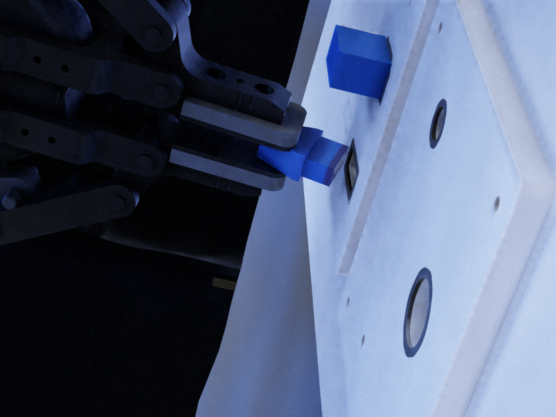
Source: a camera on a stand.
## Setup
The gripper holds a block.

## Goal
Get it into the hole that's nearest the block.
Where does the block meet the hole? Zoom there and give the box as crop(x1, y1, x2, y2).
crop(280, 100, 400, 220)
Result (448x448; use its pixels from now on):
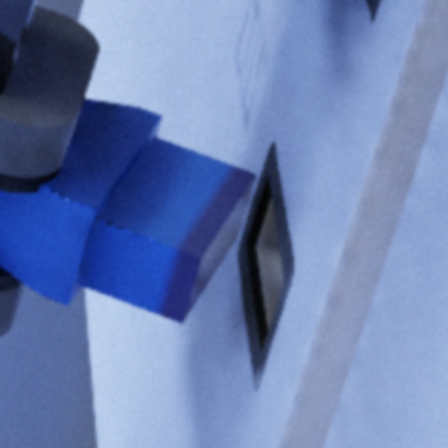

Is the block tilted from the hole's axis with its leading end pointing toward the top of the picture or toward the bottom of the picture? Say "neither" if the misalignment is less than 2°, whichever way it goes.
Down

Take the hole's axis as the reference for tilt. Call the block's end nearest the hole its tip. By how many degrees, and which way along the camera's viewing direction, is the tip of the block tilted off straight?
17.3° toward the camera

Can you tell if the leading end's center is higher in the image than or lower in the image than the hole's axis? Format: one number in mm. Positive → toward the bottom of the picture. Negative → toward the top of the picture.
-0.4

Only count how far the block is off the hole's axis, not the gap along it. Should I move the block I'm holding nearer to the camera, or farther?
I should move it farther.

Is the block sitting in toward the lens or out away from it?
in

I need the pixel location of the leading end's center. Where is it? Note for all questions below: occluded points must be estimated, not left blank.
(220, 247)

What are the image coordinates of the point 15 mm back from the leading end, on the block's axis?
(58, 188)

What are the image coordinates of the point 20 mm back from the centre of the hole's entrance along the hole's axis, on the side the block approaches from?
(41, 215)

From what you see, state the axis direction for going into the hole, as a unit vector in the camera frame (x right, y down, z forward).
[0.97, 0.20, 0.15]

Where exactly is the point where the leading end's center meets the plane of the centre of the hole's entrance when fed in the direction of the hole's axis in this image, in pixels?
(272, 258)
